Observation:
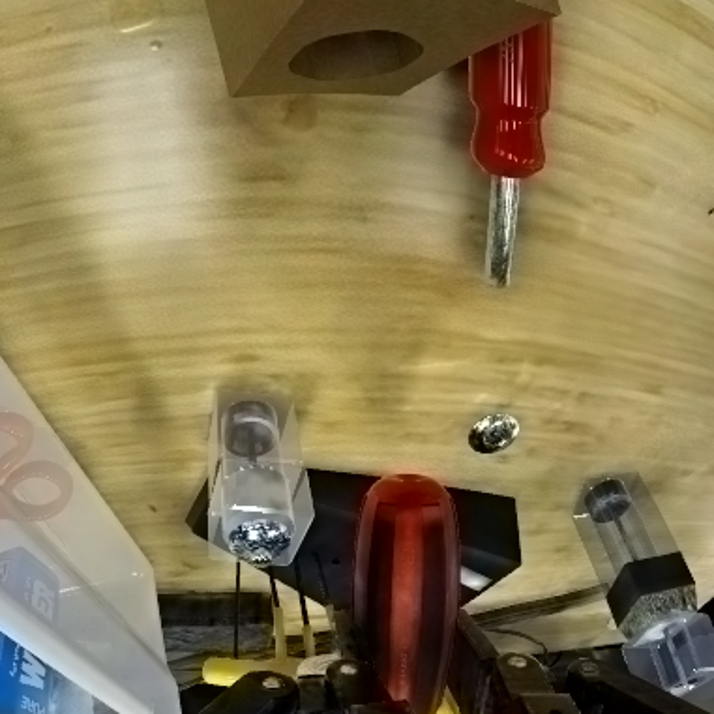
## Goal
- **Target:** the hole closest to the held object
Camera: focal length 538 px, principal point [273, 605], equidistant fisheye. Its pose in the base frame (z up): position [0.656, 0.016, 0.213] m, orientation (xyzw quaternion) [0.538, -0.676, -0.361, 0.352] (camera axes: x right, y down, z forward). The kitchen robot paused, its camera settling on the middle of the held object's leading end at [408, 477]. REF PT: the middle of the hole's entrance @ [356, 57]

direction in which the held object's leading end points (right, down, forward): [-0.06, -0.91, -0.41]
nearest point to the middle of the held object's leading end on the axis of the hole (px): [427, 478]
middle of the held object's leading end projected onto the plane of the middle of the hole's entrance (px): [334, 63]
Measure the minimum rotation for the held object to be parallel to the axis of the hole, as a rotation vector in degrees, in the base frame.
[4, -8, 7]
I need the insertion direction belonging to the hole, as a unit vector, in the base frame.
[0.88, 0.00, -0.47]
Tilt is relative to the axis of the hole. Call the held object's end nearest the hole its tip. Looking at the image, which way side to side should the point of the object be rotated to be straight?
Left
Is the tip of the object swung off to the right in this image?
Yes.
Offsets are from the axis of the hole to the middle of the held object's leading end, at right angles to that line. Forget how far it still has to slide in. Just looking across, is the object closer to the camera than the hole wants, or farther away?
farther away
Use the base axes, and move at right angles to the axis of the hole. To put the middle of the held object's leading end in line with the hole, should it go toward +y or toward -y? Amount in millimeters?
5 mm -y
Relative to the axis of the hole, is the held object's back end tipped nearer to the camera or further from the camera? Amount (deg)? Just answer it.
9° nearer
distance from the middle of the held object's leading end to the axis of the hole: 6 mm
